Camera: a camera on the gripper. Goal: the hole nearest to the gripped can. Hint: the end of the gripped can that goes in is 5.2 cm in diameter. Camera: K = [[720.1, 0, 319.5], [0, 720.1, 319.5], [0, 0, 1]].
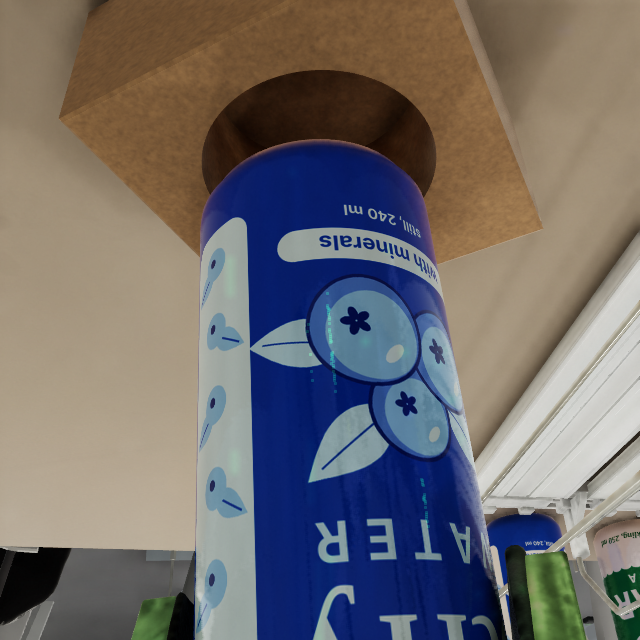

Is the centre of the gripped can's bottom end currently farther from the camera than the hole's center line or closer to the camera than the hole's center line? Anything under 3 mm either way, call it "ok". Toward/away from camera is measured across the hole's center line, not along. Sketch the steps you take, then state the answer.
Leading end at [312, 208], hole at [319, 170]
Gap along the axis ≈ 8.4 mm
Pushed straight in, it lands at [311, 183]
Its miss has a component of 12.6 px farther from the camera
Scale that way ≈ 3.11 px/mm
Offset = 12.6 / 3.11 = 4.1 mm
Answer: Farther
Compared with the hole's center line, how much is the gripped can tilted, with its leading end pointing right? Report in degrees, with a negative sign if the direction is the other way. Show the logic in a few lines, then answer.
Leading end at [312, 208]
50 mm back along its center line: [328, 403]
If it were straight, that would be at [318, 393]
The difference has a component of 9.7 px right
At about 5.06 px/mm, that's 9.7 / 5.06 = 1.9 mm
Its rear end leans asin(1.9 / 50) = 2° that way, so its leading end points left
Answer: -2
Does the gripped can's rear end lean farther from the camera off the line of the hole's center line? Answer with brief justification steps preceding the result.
If it were straight, the gripped can would be seen about 45° from end-on
It's seen about 51° from end-on
Its rear end leans 51 - 45 = 6° farther from the camera, so its leading end points closer to the camera
Answer: Yes
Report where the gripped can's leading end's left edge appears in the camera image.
[212, 215]
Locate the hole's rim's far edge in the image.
[321, 248]
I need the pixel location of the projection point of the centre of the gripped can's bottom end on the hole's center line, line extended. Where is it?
[320, 195]
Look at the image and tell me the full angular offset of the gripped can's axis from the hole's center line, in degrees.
6
